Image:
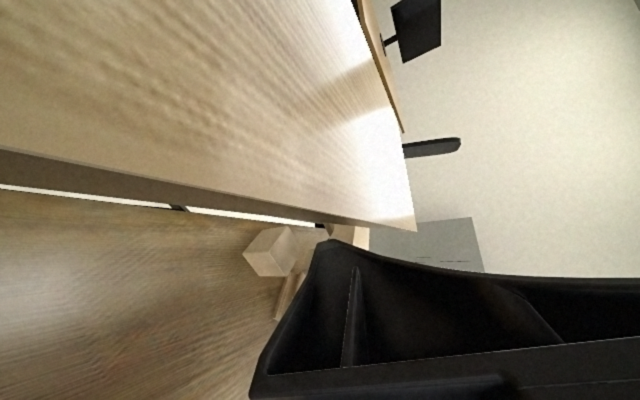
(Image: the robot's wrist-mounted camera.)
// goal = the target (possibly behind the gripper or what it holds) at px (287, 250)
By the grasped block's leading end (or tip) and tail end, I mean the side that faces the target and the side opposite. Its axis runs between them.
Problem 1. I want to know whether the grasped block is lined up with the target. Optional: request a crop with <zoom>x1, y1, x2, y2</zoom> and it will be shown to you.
<zoom>250, 170, 400, 320</zoom>
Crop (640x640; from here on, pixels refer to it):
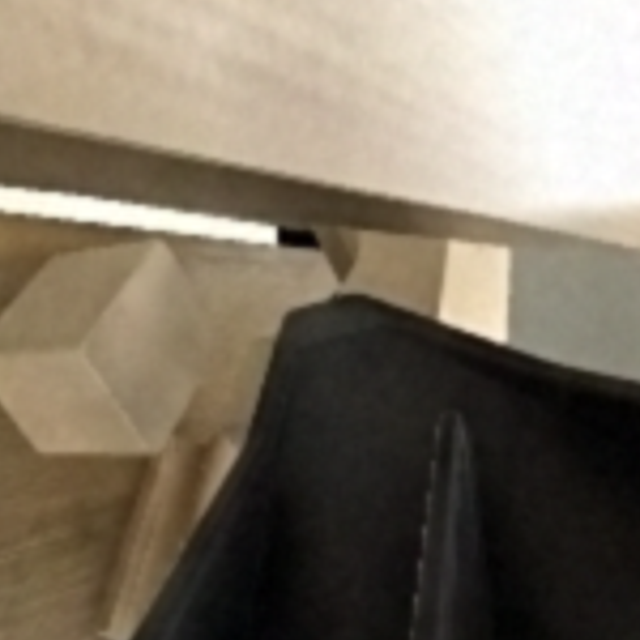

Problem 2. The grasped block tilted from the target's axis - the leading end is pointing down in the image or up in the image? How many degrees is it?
3° down

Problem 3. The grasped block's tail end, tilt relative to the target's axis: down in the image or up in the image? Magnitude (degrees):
3° up

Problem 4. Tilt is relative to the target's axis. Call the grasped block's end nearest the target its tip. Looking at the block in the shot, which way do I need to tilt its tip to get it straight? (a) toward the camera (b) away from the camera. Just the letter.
b

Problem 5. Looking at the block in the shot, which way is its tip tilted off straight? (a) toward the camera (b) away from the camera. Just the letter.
a

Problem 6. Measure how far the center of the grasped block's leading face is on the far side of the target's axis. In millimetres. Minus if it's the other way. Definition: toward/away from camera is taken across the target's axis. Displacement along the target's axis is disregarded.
-0.1
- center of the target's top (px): [160, 344]
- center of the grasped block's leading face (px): [310, 334]
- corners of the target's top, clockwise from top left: [162, 232], [226, 339], [157, 464], [78, 350]
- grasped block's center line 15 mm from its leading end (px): [394, 322]
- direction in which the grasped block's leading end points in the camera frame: [-0.89, 0.22, 0.39]
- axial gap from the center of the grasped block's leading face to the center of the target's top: 32.7 mm
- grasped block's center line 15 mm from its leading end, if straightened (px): [391, 328]
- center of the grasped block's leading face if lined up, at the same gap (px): [310, 333]
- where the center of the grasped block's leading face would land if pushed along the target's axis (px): [160, 344]
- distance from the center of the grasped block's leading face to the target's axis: 0.1 mm
